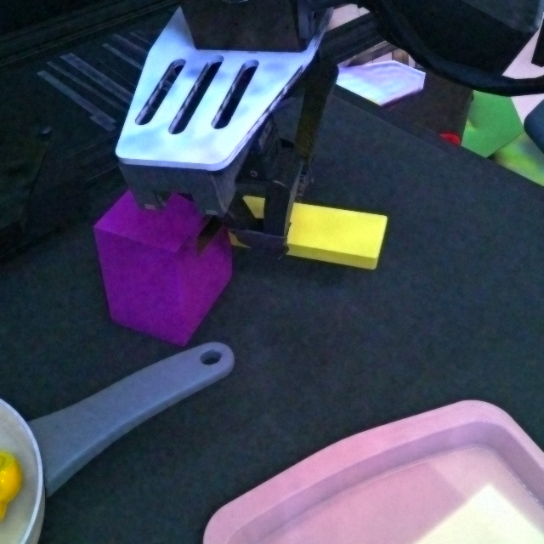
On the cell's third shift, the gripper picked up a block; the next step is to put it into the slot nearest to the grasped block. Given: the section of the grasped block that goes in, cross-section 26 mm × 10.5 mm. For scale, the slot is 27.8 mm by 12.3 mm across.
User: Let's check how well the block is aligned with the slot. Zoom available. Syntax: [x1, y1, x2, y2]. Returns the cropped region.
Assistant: [110, 120, 390, 400]
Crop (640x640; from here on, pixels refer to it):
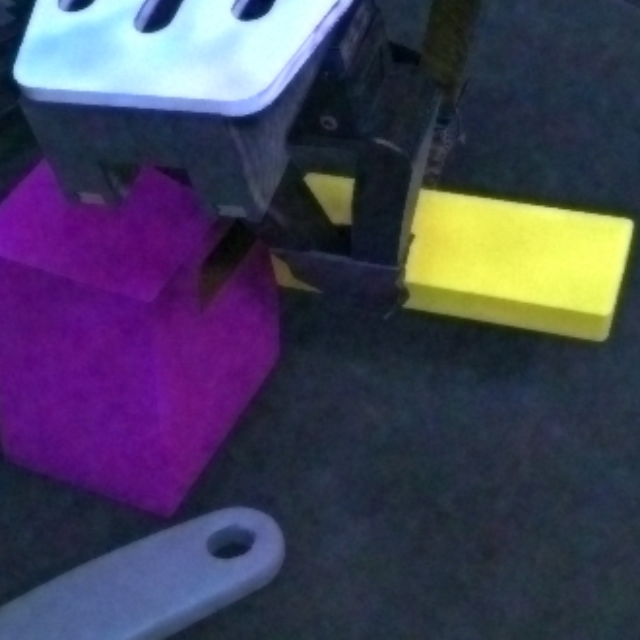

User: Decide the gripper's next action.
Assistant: Tilt the block's back end 6.7° down in the image, pivoting on its leading end. Roll it 12.5° clockwise, as seen from its back end. Move the block 8.2 mm down in the image and 19.7 mm closer to the camera. Then guide it straight in.
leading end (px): [289, 227]
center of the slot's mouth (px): [232, 249]
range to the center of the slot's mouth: 36.0 cm
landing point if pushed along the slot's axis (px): [273, 222]
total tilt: 6.7°
